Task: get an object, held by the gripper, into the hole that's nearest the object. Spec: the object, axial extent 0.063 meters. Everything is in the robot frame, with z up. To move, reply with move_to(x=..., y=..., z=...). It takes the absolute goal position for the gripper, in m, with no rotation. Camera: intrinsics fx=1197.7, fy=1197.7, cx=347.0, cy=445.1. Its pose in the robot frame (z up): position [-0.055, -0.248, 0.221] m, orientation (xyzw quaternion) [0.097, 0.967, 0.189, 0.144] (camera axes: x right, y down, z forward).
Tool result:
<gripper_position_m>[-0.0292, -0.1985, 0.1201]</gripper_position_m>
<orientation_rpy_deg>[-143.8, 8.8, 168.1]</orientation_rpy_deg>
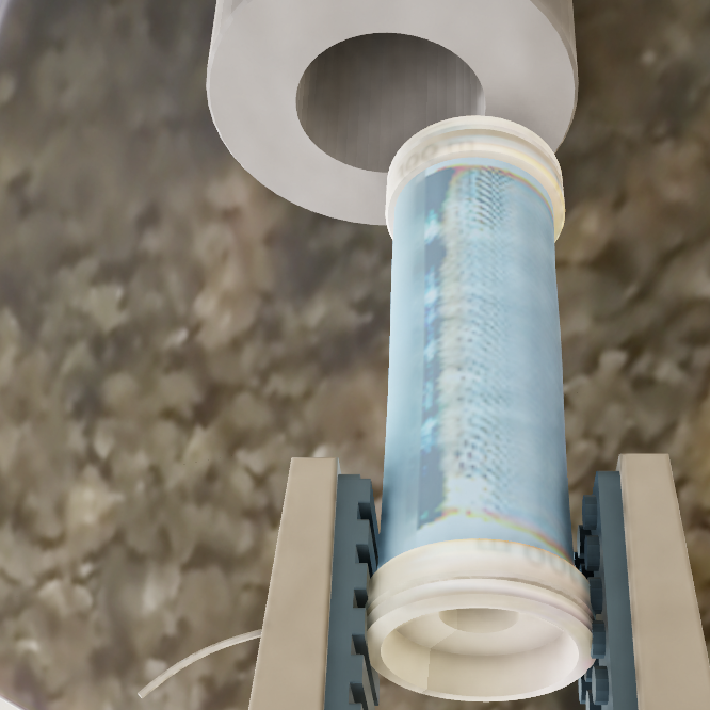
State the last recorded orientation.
[-143.8, 8.8, 168.1]

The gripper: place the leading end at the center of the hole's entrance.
move_to(x=-0.0196, y=-0.2083, z=0.1123)
